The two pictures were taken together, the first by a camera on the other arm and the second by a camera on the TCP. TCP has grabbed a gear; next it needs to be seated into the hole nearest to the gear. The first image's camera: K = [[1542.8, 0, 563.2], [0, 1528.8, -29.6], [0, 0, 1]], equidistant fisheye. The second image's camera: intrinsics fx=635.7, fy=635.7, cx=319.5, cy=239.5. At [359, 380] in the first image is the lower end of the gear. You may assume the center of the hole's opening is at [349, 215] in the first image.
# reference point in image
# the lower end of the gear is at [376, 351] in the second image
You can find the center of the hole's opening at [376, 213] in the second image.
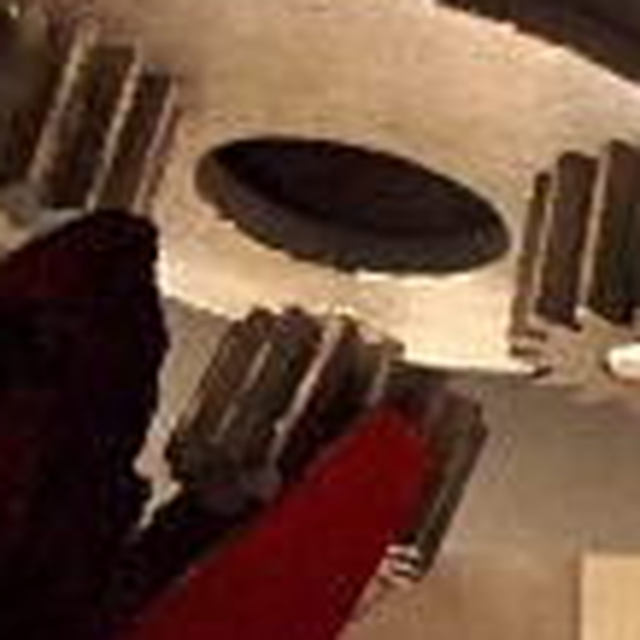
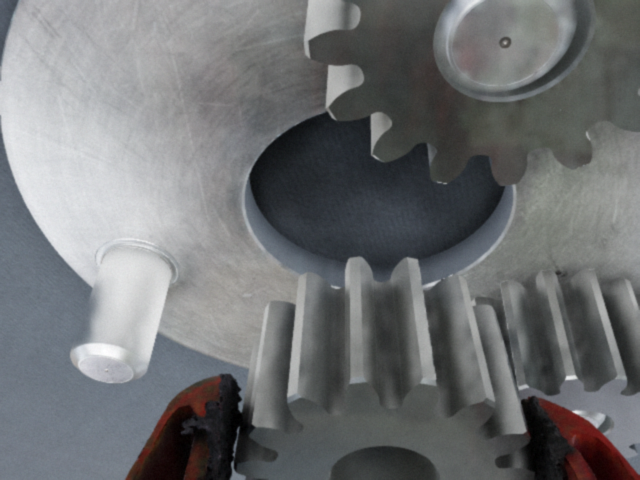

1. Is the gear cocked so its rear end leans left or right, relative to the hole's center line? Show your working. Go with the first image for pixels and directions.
Leading end at [359, 380]
10 mm back along its center line: [333, 435]
If it were straight, that would be at [346, 441]
The difference has a component of 14.4 px left
At about 6.7 px/mm, that's 14.4 / 6.7 = 2.1 mm
Its rear end leans asin(2.1 / 10) = 12° that way, so its leading end points right
Answer: Left
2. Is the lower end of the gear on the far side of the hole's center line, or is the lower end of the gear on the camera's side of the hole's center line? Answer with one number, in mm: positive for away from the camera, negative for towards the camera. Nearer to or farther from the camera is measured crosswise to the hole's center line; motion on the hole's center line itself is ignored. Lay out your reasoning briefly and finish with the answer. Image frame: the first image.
The first image: leading end at [359, 380], hole at [349, 215]
The second image: leading end at [376, 351], hole at [376, 213]
Let g be the gap along the axis, d the offset away from the first image's camera, and s the offset to the right in the first image
s ≈ 7.2 mm
In the first image it looks 24.5 mm out along the axis: 0.92 g + 0.39 d - 0.01 s = 24.5
In the second image it looks -0.3 mm across the axis (right is positive): -0.98 d + 0.22 s = -0.3
Solving: g = 25.9 mm, d = 1.9 mm
Answer: 1.9
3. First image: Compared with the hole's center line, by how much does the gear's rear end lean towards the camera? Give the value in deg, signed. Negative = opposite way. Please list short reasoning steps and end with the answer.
If it were straight, the gear would be seen about 73° from end-on
It's seen about 69° from end-on
Its rear end leans 73 - 69 = 4° towards the camera, so its leading end points away from the camera
Answer: 4
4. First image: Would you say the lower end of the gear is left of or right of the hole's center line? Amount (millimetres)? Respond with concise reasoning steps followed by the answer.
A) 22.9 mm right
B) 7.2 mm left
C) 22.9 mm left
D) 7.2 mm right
Leading end at [359, 380], hole at [349, 215]
Gap along the axis ≈ 25.8 mm
Pushed straight in, it lands at [393, 230]
Its miss has a component of 45.6 px right
Scale that way ≈ 6.32 px/mm
Offset = 45.6 / 6.32 = 7.2 mm
Answer: D
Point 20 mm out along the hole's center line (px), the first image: [322, 330]
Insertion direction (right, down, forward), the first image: [0.15, -0.82, 0.55]
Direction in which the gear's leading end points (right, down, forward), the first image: [0.34, -0.71, 0.62]
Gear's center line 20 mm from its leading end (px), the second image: [381, 449]
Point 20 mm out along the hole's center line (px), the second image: [377, 298]
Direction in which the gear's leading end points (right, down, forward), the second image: [0.03, -0.58, 0.81]
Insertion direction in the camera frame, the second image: [0.05, -0.75, 0.66]
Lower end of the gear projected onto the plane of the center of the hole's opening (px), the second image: [375, 239]
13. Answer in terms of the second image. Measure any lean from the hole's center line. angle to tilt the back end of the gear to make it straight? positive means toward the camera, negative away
-13°
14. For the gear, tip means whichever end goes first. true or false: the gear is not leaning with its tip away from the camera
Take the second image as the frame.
false
